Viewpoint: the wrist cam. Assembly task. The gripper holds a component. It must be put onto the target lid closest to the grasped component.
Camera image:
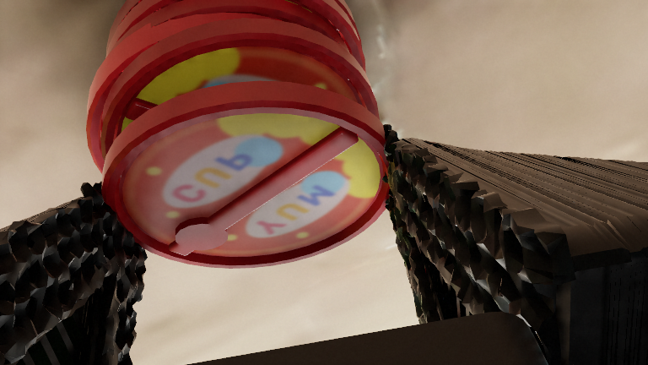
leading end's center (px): (253, 180)
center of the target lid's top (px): (246, 148)
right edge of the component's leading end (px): (394, 164)
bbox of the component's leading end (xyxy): [102, 81, 394, 250]
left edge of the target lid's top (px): (104, 169)
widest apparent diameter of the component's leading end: 293 px
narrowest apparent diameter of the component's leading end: 168 px
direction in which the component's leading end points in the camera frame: [-0.13, -0.82, 0.56]
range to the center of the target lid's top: 12.2 cm
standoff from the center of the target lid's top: 8 mm
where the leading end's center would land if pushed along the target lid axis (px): (248, 148)
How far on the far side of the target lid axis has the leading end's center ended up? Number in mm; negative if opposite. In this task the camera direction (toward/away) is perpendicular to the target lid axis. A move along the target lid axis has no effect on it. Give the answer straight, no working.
0
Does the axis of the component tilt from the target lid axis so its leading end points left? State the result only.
no
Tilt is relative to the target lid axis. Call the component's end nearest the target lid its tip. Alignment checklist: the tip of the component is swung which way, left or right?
right
